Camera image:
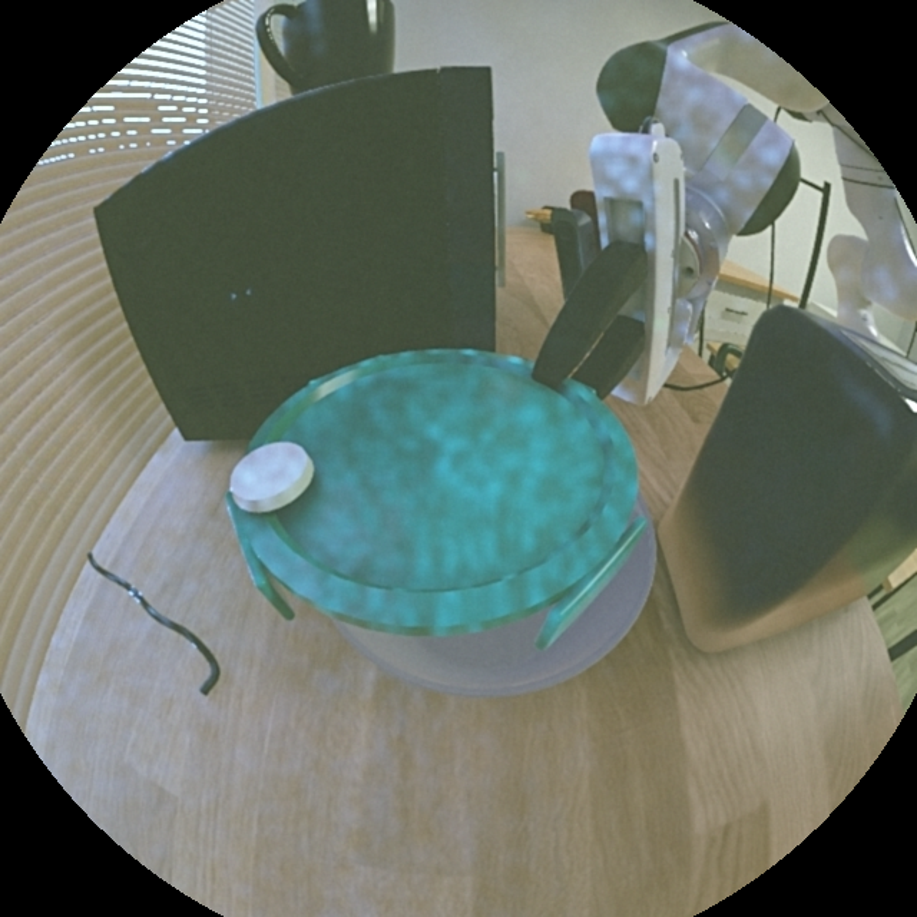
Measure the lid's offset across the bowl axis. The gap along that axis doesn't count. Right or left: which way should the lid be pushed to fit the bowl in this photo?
It should be pushed to the right.
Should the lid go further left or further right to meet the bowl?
right
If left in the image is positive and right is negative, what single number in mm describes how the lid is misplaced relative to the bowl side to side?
+17.8 mm
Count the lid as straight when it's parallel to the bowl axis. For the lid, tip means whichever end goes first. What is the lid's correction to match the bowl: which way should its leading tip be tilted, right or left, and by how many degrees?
Right, 1.8 degrees
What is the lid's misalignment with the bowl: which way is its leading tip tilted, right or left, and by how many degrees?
Left, 1.8 degrees
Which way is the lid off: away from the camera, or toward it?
away
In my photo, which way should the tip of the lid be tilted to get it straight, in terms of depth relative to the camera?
Away from the camera
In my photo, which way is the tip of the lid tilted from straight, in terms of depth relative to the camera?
Toward the camera
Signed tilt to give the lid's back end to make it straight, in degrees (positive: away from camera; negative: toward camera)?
-2.5°
